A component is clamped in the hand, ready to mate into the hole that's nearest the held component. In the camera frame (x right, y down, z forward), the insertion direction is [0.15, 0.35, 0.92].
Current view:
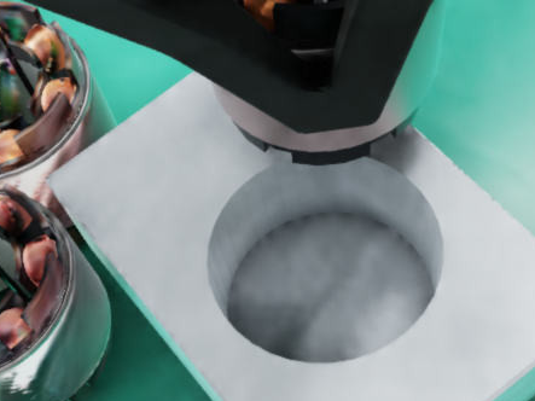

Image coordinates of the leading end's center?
(323, 78)
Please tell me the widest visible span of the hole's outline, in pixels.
237 px
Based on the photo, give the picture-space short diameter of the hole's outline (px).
209 px
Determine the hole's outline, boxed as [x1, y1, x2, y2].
[207, 152, 443, 363]
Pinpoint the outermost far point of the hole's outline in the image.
(313, 152)
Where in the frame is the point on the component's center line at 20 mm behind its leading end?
(319, 6)
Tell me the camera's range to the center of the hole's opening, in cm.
16.7 cm
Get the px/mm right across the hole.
5.1
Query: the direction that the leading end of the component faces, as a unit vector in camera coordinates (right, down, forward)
[0.13, 0.35, 0.93]
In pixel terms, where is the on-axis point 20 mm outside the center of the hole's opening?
(316, 199)
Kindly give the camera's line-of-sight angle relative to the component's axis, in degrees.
38 degrees
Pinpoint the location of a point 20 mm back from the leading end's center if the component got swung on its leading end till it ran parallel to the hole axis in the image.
(317, 6)
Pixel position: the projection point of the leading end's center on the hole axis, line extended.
(320, 229)
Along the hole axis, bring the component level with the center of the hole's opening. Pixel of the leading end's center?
(326, 107)
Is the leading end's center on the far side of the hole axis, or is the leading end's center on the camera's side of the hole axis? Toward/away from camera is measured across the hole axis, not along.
far side
